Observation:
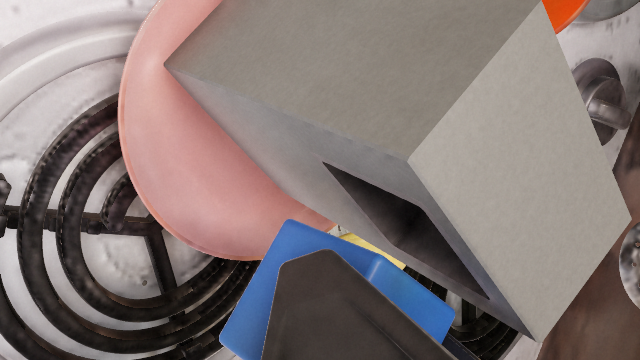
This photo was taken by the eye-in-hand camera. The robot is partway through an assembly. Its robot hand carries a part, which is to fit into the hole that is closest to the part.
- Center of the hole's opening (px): (404, 229)
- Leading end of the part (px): (371, 263)
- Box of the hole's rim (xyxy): [319, 159, 492, 301]
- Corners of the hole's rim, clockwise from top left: (319, 159), (421, 207), (492, 301), (392, 244)
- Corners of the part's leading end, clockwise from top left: (285, 214), (382, 253), (459, 312), (363, 270)
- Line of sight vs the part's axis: 83 degrees
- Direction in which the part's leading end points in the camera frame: [0.48, -0.85, 0.19]
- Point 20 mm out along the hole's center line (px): (343, 303)
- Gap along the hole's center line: 9.5 mm
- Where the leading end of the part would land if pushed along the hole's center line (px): (399, 228)
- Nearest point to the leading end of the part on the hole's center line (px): (375, 264)
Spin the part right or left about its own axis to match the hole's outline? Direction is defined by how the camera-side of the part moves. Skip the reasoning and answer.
Left
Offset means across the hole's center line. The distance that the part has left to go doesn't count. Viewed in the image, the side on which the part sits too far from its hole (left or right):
Left
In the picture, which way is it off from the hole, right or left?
left
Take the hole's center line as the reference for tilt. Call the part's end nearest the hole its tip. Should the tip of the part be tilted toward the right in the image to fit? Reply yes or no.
yes
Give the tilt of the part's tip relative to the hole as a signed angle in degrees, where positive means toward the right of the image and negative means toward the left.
-11°
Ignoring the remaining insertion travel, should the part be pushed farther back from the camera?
No.
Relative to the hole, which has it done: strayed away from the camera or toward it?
away
